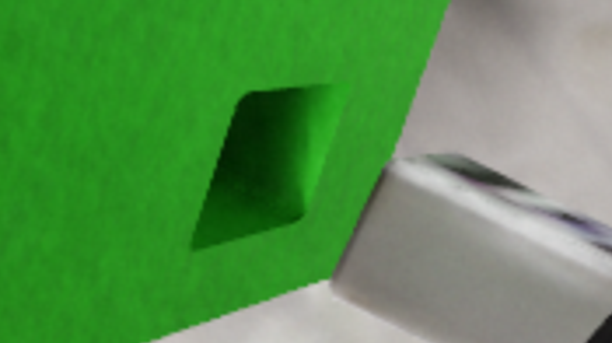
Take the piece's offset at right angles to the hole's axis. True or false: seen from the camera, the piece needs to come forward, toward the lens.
False
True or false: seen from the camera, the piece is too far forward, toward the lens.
True
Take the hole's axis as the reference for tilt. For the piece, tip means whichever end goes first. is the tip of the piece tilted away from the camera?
no
